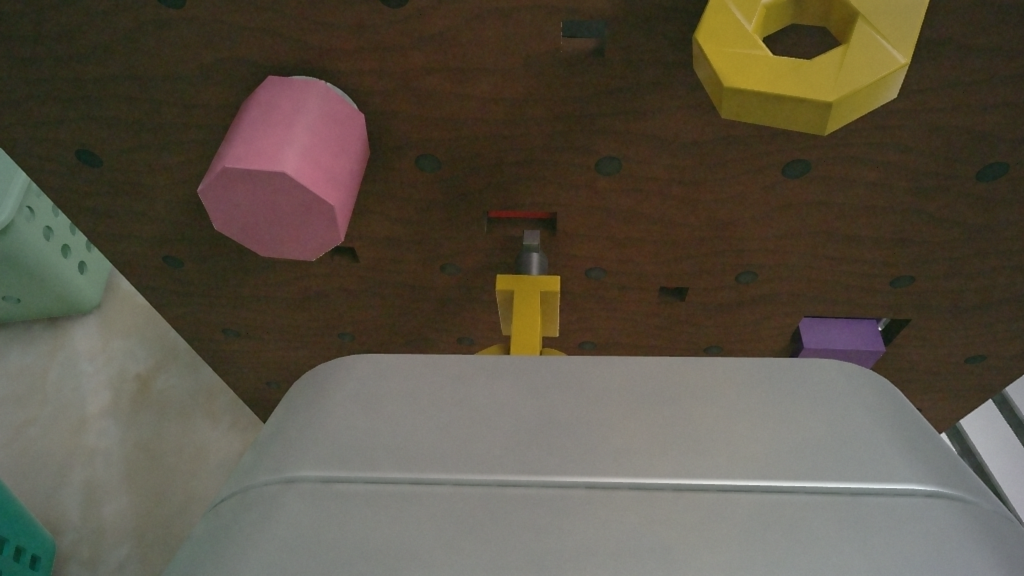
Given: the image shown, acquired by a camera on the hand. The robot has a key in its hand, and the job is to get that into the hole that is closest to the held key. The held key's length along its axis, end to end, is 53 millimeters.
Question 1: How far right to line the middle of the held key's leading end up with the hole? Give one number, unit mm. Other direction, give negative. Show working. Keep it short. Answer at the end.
Leading end at (532, 247), hole at (520, 223)
Gap along the axis ≈ 4.3 mm
Pushed straight in, it lands at (532, 234)
Its miss has a component of 13.2 px right
Scale that way ≈ 3.99 px/mm
Offset = 13.2 / 3.99 = 3.3 mm
Answer: -3.3
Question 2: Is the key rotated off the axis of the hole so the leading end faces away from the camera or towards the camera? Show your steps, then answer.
If it were straight, the key would be seen about 52° from end-on
It's seen about 57° from end-on
Its tail end leans 57 - 52 = 5° away from the camera, so its leading end points towards the camera
Answer: towards
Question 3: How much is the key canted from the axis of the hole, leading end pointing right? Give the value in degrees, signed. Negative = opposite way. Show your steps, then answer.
Leading end at (532, 247)
20 mm back along its center line: (528, 319)
If it were straight, that would be at (528, 315)
The difference has a component of 0.9 px right
At about 4.31 px/mm, that's 0.9 / 4.31 = 0.2 mm
Its tail end leans asin(0.2 / 20) = 1° that way, so its leading end points left
Answer: -1
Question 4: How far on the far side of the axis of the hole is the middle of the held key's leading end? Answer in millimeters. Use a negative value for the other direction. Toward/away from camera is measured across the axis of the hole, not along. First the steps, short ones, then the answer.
Leading end at (532, 247), hole at (520, 223)
Gap along the axis ≈ 4.3 mm
Pushed straight in, it lands at (532, 234)
Its miss has a component of 9.7 px away from the camera
Scale that way ≈ 2.57 px/mm
Offset = 9.7 / 2.57 = 3.8 mm
Answer: 3.8
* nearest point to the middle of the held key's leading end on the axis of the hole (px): (519, 237)
